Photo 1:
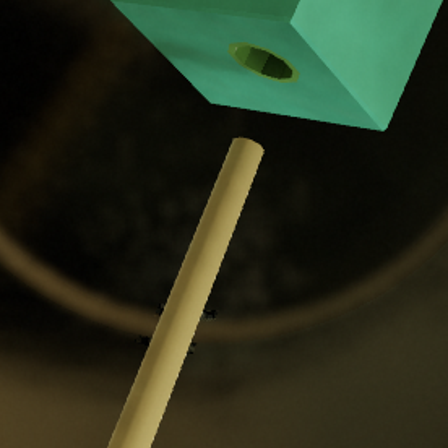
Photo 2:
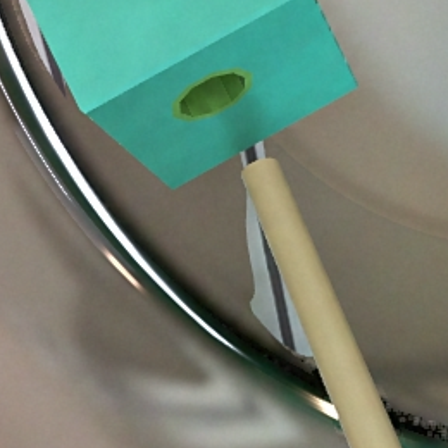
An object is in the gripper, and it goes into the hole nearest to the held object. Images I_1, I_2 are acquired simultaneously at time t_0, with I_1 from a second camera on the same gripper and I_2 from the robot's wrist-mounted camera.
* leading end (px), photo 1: (248, 146)
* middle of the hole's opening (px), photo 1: (263, 62)
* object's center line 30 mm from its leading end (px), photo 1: (166, 352)
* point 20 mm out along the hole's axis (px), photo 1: (202, 195)
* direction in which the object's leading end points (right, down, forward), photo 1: [0.35, -0.86, 0.38]
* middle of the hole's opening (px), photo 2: (212, 95)
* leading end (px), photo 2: (259, 169)
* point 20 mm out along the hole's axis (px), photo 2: (290, 243)
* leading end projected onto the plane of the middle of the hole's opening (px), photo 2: (214, 82)
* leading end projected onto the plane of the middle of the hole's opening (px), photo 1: (283, 69)

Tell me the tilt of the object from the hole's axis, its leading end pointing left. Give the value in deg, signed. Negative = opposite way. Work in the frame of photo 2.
-5

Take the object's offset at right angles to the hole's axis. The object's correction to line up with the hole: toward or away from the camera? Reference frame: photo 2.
Away

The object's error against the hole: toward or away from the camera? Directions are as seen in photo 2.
Toward

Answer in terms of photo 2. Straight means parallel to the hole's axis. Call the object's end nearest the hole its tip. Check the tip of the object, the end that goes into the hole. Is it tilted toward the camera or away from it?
Away from it
